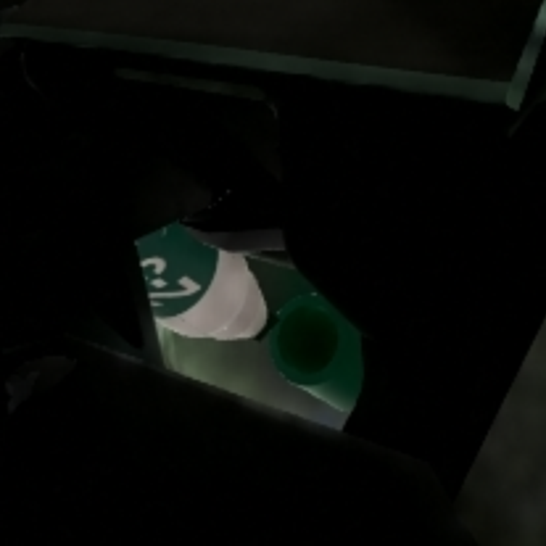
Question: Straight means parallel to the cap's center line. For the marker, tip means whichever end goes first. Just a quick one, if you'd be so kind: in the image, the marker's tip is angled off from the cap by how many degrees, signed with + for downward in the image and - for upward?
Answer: +3.9°
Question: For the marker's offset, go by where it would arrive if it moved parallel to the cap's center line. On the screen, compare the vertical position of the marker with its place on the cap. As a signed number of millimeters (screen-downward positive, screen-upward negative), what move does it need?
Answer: -1 mm
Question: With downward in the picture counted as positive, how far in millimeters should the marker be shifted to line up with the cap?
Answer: -1 mm
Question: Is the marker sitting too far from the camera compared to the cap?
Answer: No
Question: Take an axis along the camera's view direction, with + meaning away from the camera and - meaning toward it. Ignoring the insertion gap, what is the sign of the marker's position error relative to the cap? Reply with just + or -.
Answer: -
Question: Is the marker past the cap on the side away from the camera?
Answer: No
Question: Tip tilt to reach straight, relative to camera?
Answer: 1.8° away from the camera.
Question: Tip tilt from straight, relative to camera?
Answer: 1.8° toward the camera.
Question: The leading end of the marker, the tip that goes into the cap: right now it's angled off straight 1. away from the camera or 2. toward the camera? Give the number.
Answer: 2
